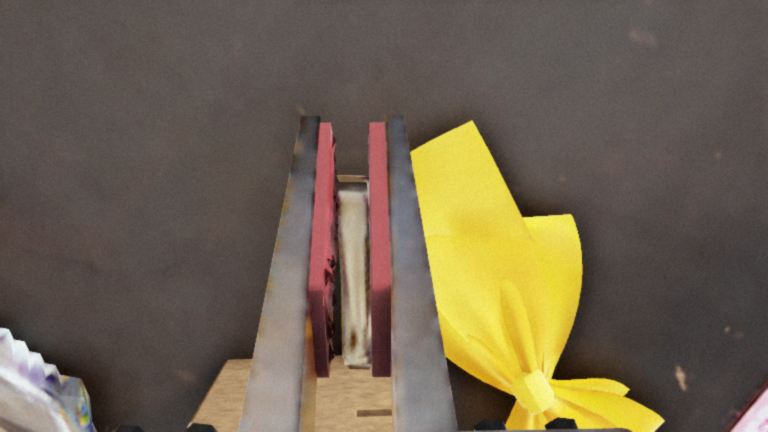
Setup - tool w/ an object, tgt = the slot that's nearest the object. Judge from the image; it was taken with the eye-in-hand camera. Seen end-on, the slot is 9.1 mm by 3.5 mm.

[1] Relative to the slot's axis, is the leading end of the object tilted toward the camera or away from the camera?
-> away
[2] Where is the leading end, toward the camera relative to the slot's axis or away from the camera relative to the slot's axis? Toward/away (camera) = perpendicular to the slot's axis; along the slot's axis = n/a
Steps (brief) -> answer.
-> Leading end at [359, 368], slot at [376, 412]
Gap along the axis ≈ 6.3 mm
Pushed straight in, it lands at [360, 395]
Its miss has a component of 18.0 px away from the camera
Scale that way ≈ 1.78 px/mm
Offset = 18.0 / 1.78 = 10.1 mm
Answer: away
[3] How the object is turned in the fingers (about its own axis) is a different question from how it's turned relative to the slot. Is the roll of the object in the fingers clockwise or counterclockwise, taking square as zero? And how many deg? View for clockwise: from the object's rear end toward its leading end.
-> clockwise, 7 deg
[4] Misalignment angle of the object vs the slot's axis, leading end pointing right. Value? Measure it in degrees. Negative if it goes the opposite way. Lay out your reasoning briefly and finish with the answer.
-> Leading end at [359, 368]
30 mm back along its center line: [355, 248]
If it were straight, that would be at [353, 233]
The difference has a component of 1.5 px right
At about 4.81 px/mm, that's 1.5 / 4.81 = 0.3 mm
Its rear end leans asin(0.3 / 30) = 1° that way, so its leading end points left
Answer: -1
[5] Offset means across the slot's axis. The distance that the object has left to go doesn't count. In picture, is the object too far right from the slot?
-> No
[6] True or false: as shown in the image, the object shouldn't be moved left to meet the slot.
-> True
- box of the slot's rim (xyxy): [354, 408, 398, 416]
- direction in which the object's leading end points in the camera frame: [0.01, 0.89, 0.45]
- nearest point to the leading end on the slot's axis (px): [375, 384]
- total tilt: 18 deg
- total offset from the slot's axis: 10.6 mm
